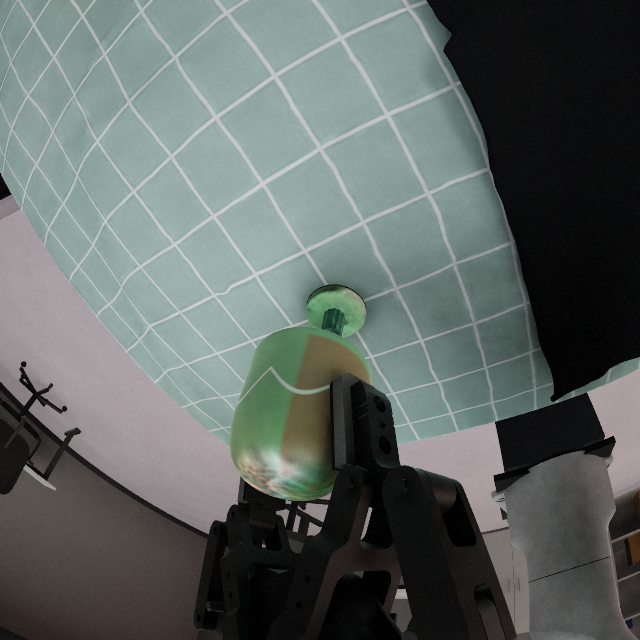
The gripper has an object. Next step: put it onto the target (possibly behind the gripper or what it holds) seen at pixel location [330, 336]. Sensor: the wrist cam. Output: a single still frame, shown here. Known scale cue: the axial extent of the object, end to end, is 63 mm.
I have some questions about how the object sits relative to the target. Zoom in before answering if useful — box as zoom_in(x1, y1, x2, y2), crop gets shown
zoom_in(200, 300, 370, 470)
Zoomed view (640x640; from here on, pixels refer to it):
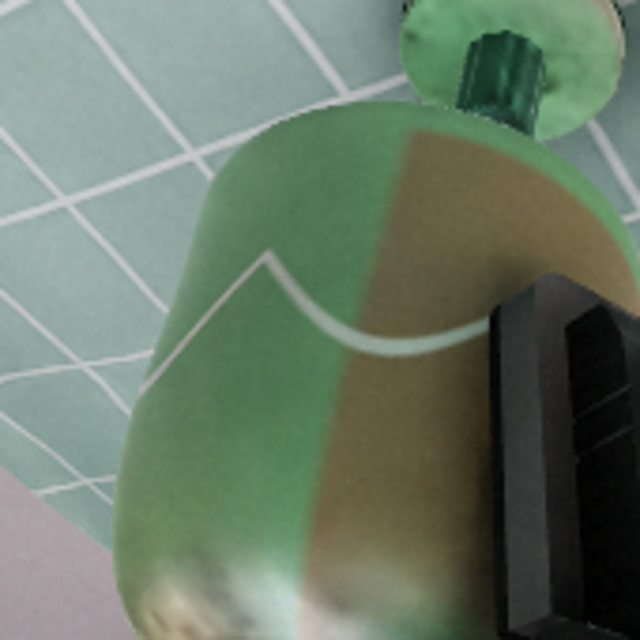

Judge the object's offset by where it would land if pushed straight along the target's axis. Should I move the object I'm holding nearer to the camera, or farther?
I should move it farther.

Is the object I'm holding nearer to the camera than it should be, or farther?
It's nearer than it should be.

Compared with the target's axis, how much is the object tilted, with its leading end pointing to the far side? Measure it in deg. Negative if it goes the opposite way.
3

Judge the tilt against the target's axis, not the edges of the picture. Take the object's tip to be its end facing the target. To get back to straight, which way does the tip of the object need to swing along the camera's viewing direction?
Toward the camera
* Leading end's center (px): (417, 281)
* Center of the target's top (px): (489, 138)
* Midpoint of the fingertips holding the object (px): (398, 455)
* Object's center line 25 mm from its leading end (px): (380, 426)
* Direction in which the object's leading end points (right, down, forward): [0.15, -0.57, 0.81]
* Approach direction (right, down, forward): [0.16, -0.61, 0.78]
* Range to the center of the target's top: 18.7 cm
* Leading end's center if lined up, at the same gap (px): (453, 306)
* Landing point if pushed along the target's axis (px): (458, 114)
